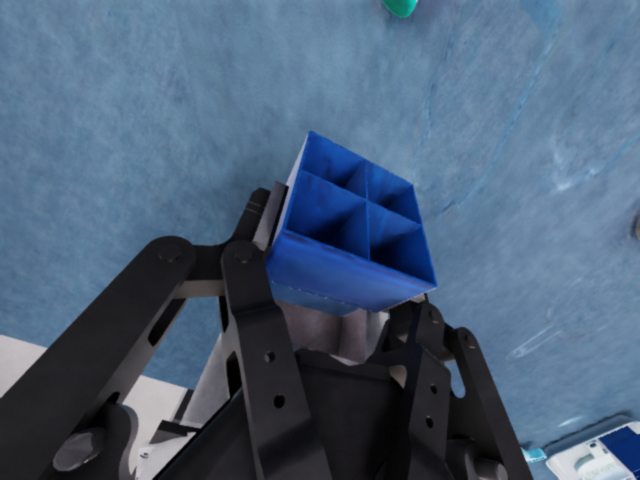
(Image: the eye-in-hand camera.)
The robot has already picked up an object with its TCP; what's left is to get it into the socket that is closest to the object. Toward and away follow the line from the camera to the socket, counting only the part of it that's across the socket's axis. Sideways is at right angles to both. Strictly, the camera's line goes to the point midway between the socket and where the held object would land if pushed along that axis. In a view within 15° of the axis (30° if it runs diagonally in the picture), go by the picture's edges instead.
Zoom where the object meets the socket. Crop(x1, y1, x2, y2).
crop(70, 110, 400, 440)
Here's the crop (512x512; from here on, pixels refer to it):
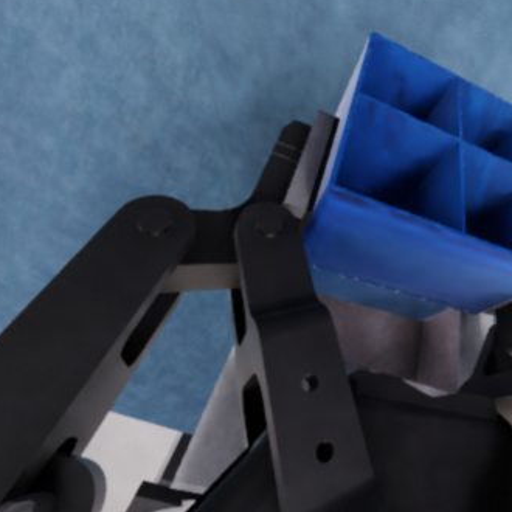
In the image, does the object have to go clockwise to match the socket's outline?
Yes.
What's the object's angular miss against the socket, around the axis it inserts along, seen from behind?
4 degrees counterclockwise
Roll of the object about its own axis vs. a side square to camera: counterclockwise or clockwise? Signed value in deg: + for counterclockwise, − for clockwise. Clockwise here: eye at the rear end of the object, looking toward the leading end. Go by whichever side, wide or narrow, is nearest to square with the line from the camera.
28
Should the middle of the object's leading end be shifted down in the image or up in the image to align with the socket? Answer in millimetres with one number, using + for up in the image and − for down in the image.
-18.2
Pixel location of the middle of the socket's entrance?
(391, 282)
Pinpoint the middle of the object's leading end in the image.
(375, 234)
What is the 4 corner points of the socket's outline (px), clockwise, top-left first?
(337, 190), (462, 243), (457, 395), (283, 342)
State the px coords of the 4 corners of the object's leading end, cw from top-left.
(322, 155), (439, 201), (437, 326), (281, 283)
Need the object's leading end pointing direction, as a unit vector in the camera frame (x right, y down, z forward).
[-0.43, 0.52, 0.74]
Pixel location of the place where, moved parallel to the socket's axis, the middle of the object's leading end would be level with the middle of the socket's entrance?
(372, 238)
